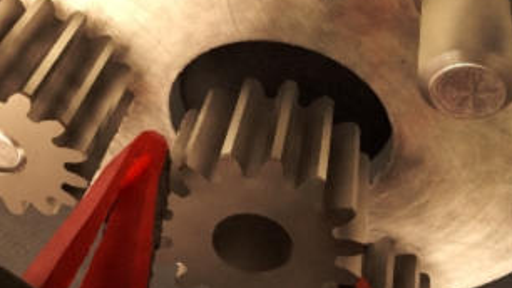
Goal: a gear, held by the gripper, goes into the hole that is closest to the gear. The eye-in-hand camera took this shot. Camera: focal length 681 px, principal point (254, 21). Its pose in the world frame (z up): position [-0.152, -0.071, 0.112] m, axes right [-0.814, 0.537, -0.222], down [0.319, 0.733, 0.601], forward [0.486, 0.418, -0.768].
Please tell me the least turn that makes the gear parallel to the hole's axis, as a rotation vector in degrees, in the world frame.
[-7, 8, 0]
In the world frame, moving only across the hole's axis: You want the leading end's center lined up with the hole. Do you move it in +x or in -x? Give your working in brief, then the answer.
Move right ≈ -0.4 mm, along [-0.74, 0.68, 0.00]
Move away from the camera ≈ -3.2 mm, along [0.68, 0.74, 0.00]
x: -0.4 × -0.74 + -3.2 × 0.68 = -1.9 mm
Answer: -x
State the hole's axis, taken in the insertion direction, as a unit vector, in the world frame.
[0.00, 0.00, -1.00]
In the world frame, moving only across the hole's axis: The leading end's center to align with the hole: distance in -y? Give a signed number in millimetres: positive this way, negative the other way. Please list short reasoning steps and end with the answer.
Move right ≈ -0.4 mm, along [-0.74, 0.68, 0.00]
Move away from the camera ≈ -3.2 mm, along [0.68, 0.74, 0.00]
y: -0.4 × 0.68 + -3.2 × 0.74 = -2.6 mm
Answer: +2.6
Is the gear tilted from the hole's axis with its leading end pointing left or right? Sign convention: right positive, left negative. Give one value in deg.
-2
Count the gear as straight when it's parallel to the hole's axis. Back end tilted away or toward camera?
toward
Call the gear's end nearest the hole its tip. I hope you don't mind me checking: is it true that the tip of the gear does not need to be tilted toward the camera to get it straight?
No
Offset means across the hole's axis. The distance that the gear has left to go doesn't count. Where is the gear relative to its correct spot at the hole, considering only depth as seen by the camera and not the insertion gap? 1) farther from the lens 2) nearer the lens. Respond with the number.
1
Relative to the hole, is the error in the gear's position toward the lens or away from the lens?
Away from the lens
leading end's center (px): (271, 157)
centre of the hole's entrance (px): (277, 129)
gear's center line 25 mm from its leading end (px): (252, 242)
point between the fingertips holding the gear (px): (264, 205)
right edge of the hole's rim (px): (388, 161)
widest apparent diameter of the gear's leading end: 192 px
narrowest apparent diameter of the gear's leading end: 150 px
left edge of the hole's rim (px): (169, 99)
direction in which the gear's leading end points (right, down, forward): [0.16, -0.46, 0.87]
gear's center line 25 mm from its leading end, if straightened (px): (245, 255)
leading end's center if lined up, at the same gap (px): (272, 148)
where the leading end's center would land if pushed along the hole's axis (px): (276, 139)
